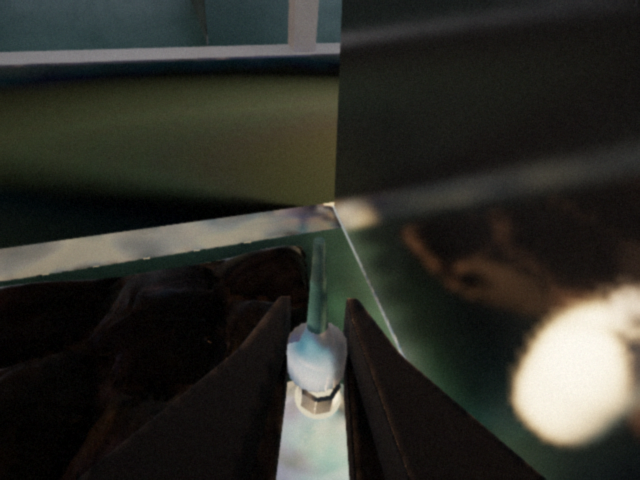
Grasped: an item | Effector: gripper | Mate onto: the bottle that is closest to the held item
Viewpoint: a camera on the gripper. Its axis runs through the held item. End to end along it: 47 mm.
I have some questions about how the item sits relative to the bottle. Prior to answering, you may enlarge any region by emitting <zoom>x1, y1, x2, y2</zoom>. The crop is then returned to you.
<zoom>240, 250, 470, 480</zoom>
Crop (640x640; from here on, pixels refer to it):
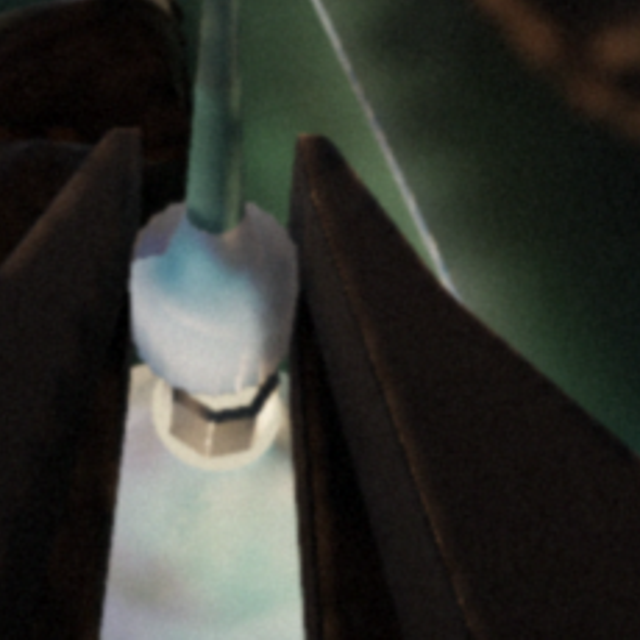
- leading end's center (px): (212, 320)
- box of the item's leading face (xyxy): [129, 249, 295, 399]
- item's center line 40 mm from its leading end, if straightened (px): (251, 35)
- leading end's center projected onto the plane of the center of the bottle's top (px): (204, 383)
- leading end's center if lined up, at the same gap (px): (232, 305)
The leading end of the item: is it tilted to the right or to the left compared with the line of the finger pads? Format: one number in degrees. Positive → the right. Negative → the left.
1
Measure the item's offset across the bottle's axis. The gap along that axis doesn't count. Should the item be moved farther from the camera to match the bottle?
Yes
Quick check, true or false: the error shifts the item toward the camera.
True
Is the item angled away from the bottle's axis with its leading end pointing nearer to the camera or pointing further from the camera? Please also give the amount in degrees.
further, 1°
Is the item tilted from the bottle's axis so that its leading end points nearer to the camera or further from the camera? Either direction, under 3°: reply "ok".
ok
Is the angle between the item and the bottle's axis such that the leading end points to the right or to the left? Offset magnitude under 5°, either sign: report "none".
none
